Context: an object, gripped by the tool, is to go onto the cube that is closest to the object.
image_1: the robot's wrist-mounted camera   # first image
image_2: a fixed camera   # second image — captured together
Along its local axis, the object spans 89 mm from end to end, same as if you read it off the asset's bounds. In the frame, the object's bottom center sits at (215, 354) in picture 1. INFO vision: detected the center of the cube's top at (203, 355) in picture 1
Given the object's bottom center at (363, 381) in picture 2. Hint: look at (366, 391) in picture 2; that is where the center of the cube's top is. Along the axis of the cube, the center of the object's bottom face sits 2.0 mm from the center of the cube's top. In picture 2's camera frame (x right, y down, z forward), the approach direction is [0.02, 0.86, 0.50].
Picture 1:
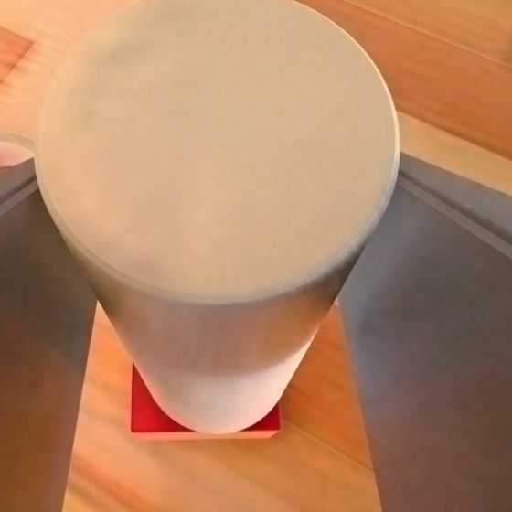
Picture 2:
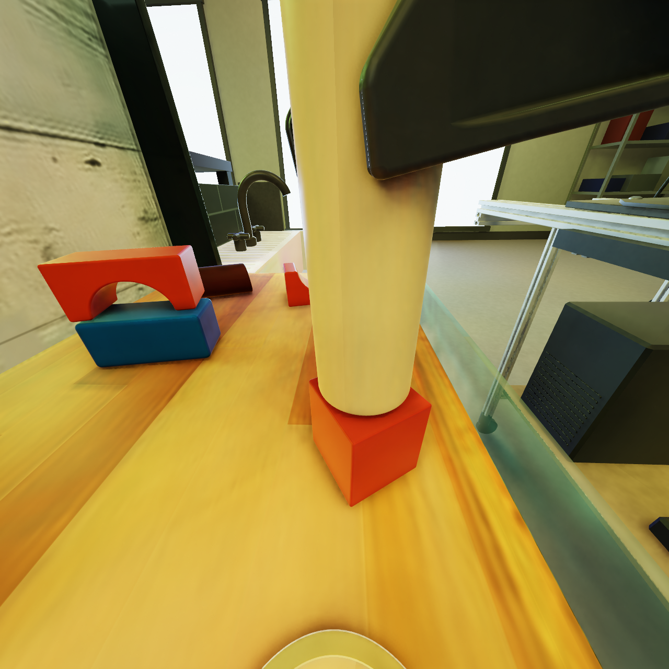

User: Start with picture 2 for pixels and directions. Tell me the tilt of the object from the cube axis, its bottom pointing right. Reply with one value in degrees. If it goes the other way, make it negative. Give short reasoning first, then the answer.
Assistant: Bottom at (363, 381)
50 mm back along its center line: (366, 208)
If it were straight, that would be at (372, 208)
The difference has a component of 5.2 px left
At about 4.56 px/mm, that's 5.2 / 4.56 = 1.1 mm
Its back end leans asin(1.1 / 50) = 1° that way, so its bottom points right
So: 1
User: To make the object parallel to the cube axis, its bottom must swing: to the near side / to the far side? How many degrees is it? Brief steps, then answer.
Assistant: If it were straight, the object would be seen about 49° from end-on
It's seen about 48° from end-on
Its back end leans 49 - 48 = 1° to the near side, so its bottom points to the far side
So: Near side, 1°
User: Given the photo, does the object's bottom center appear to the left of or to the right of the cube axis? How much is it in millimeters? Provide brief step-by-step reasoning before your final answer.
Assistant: Bottom at (363, 381), cube at (366, 391)
Gap along the axis ≈ 2.0 mm
Pushed straight on, it lands at (363, 386)
Its miss has a component of 3.6 px left
Scale that way ≈ 3.14 px/mm
Offset = 3.6 / 3.14 = 1.1 mm
So: Left, 1.1 mm
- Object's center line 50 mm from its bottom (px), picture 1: (215, 275)
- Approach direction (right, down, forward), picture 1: [0.04, 0.45, 0.89]
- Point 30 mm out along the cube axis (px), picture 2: (371, 303)
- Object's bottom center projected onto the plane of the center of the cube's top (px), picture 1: (215, 356)
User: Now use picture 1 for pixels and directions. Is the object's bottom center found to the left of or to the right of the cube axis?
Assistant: Right
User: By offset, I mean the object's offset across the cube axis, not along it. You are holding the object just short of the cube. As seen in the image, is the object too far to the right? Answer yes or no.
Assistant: Yes
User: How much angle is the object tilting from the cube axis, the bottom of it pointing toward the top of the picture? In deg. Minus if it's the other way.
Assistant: -2
